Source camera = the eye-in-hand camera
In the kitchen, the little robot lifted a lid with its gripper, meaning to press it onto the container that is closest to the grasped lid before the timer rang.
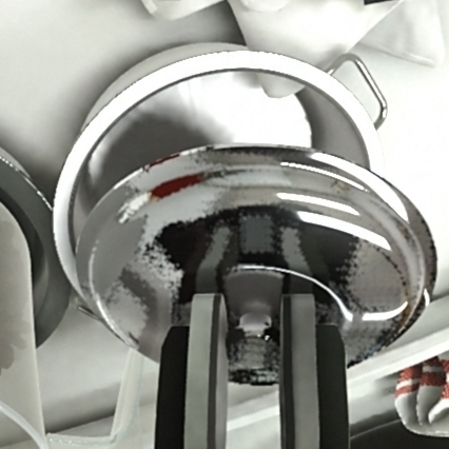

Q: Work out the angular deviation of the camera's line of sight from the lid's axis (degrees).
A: 52°

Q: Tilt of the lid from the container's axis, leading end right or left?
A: Right

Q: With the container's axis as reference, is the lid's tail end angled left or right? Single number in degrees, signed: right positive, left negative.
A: -20

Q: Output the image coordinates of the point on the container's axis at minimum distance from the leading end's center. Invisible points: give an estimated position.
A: [251, 269]

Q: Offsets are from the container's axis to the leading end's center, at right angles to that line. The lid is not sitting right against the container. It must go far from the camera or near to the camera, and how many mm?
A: Near to the camera, by 9.0 mm.

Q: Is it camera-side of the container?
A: No.

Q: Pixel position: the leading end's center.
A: [256, 294]

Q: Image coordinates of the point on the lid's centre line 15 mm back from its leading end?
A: [255, 342]

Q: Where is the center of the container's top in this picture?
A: [230, 223]

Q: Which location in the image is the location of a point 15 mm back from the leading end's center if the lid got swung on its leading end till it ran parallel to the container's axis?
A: [274, 335]

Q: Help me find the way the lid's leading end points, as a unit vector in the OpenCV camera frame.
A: [0.03, -0.76, 0.65]

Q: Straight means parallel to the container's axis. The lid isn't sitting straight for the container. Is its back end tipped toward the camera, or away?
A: Away

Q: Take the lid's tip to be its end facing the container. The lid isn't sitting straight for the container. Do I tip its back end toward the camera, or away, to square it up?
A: Toward

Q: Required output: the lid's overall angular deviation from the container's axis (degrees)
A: 20°
